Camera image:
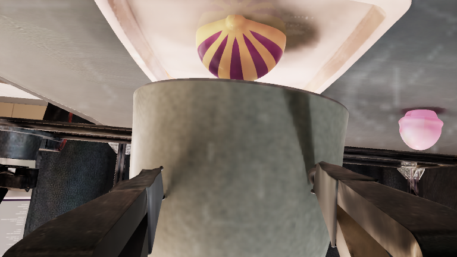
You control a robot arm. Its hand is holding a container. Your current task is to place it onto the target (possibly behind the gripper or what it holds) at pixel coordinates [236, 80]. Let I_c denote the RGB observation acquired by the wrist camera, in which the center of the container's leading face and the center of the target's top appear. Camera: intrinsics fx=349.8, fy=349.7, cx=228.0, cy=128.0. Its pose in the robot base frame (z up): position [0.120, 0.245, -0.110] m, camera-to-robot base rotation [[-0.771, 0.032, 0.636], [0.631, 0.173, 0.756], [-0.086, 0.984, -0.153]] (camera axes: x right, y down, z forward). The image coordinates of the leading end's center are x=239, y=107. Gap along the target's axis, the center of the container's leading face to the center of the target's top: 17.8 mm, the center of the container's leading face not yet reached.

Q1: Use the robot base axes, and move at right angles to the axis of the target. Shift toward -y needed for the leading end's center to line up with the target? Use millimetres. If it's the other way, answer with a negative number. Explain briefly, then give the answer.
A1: Move to the right ≈ -3.5 mm, along [-0.78, 0.63, 0.00]
Move further from the camera ≈ 3.6 mm, along [0.63, 0.78, 0.00]
y: -3.5 × 0.63 + 3.6 × 0.78 = 0.6 mm
Answer: -0.6
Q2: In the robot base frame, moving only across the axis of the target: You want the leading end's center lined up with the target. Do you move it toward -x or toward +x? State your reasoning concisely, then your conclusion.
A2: Move to the right ≈ -3.5 mm, along [-0.78, 0.63, 0.00]
Move further from the camera ≈ 3.6 mm, along [0.63, 0.78, 0.00]
x: -3.5 × -0.78 + 3.6 × 0.63 = 5.0 mm
Answer: +x
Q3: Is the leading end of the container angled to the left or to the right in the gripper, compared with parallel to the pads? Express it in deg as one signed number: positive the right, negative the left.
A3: 6
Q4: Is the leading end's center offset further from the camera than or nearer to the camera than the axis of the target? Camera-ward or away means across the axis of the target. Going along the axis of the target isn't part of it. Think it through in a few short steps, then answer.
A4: Leading end at x=239, y=107, target at x=236, y=80
Gap along the axis ≈ 17.8 mm
Pushed straight on, it lands at x=242, y=79
Its miss has a component of 1.7 px nearer to the camera
Scale that way ≈ 0.48 px/mm
Offset = 1.7 / 0.48 = 3.5 mm
Answer: nearer
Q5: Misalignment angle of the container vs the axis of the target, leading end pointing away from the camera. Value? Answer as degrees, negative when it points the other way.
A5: -1
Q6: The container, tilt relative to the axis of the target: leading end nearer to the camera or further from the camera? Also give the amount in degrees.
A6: nearer, 1°
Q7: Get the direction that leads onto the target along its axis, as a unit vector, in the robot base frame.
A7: [0.00, 0.00, -1.00]
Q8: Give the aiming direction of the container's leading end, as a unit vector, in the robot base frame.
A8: [-0.01, -0.01, -1.00]
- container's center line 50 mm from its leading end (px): x=232, y=191
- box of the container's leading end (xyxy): [134, 76, 347, 125]
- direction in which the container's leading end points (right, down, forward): [0.09, -0.99, 0.14]
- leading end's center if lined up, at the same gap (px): x=233, y=108
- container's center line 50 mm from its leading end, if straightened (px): x=232, y=191
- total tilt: 1°
